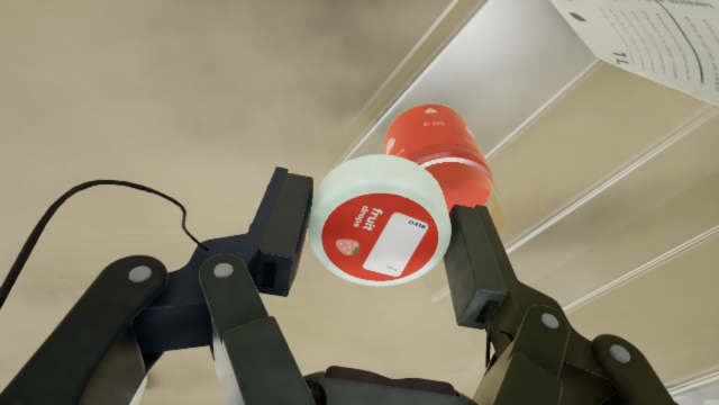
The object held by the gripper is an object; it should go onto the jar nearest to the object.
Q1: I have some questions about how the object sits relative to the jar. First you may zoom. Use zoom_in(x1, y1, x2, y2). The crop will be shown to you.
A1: zoom_in(220, 25, 600, 405)
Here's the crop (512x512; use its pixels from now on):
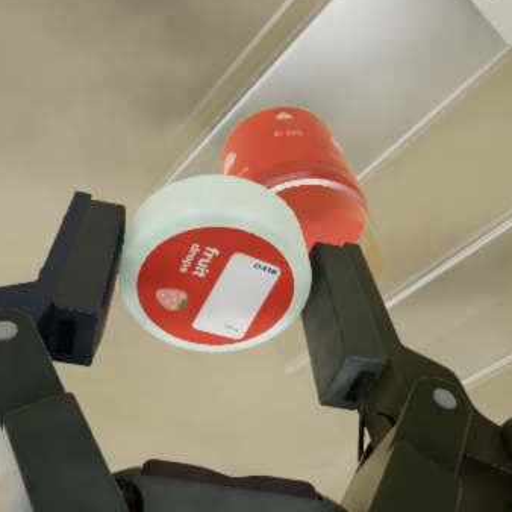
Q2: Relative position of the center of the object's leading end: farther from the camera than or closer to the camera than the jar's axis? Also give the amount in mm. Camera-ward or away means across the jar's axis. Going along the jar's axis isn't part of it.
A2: 17.0 mm closer
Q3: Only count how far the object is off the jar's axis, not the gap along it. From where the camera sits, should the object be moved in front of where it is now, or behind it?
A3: behind
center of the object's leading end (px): (213, 252)
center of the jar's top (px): (309, 272)
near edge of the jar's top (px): (304, 213)
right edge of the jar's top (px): (385, 261)
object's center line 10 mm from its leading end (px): (213, 272)
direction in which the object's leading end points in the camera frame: [0.03, -0.58, 0.81]
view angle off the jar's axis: 42°
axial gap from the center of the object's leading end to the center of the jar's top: 3.1 mm
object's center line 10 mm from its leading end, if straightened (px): (214, 273)
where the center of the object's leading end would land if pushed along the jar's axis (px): (213, 246)
